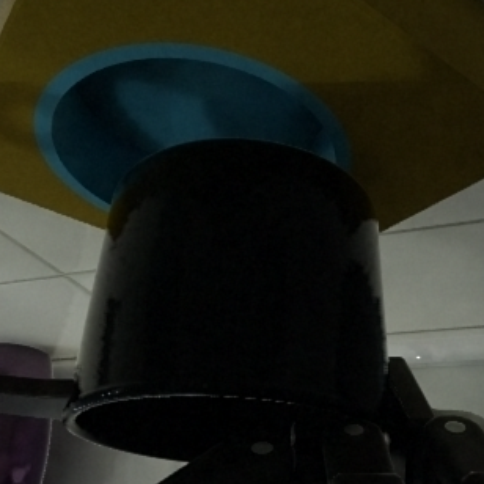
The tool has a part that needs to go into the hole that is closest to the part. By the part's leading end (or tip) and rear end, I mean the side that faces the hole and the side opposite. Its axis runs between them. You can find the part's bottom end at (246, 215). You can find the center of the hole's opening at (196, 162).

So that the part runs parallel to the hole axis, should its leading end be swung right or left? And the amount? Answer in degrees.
0°

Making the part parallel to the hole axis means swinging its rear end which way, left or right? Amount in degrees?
0°

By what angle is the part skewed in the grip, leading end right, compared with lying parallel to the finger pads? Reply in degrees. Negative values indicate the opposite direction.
4

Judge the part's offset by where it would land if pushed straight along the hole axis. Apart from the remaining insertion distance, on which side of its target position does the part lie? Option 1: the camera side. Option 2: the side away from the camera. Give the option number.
2

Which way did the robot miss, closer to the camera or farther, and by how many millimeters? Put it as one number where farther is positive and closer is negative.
+2.7 mm

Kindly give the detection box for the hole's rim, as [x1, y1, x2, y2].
[51, 58, 334, 232]

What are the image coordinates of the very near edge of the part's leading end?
(260, 133)

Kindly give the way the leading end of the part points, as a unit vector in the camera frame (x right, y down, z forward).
[0.04, -0.93, 0.36]

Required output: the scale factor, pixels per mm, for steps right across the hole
3.7

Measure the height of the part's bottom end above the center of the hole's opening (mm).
12.9 mm

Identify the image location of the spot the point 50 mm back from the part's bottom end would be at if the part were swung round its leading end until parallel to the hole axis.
(232, 393)

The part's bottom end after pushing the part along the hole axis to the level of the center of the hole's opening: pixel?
(249, 175)
